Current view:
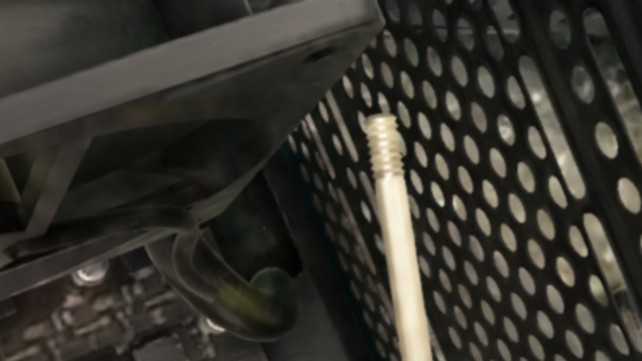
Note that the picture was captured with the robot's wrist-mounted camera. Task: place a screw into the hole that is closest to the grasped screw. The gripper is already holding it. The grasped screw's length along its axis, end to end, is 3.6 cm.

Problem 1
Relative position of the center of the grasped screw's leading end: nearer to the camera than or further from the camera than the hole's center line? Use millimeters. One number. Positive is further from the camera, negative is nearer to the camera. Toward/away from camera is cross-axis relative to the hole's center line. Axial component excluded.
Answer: -1.5
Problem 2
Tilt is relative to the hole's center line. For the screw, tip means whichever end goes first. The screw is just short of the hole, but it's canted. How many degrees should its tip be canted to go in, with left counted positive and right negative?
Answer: +14.4°
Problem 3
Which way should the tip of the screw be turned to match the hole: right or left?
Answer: Left
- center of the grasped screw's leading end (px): (379, 115)
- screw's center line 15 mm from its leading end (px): (401, 259)
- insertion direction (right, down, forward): [-0.39, -0.92, -0.04]
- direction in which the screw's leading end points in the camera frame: [-0.15, -0.99, -0.03]
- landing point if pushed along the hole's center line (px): (347, 39)
